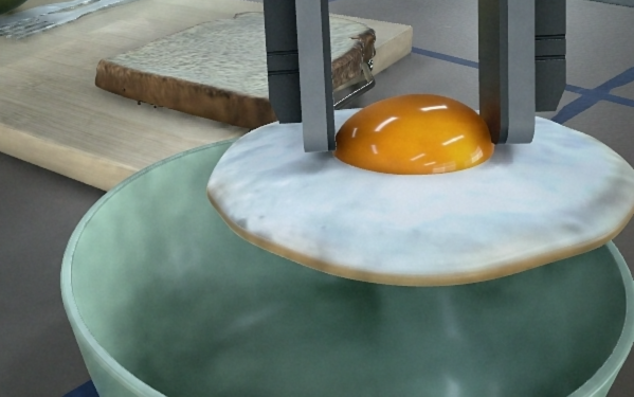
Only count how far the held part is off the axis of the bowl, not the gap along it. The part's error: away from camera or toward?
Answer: Away from the camera.
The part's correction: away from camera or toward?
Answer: Toward the camera.
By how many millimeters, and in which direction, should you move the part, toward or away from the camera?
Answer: 13.1 mm toward the camera
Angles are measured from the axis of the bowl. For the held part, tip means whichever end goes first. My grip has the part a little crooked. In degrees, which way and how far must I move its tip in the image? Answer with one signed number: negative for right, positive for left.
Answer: 4°
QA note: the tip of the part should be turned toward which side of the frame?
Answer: Left
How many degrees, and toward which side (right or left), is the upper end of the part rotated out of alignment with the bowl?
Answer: 4° to the left
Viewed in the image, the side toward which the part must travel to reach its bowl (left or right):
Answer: Left
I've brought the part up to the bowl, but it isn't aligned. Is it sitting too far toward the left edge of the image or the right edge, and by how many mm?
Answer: The right edge, 16.4 mm
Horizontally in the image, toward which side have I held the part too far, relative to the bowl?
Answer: The right.
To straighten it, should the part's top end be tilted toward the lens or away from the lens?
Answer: Toward the lens, 5 degrees.
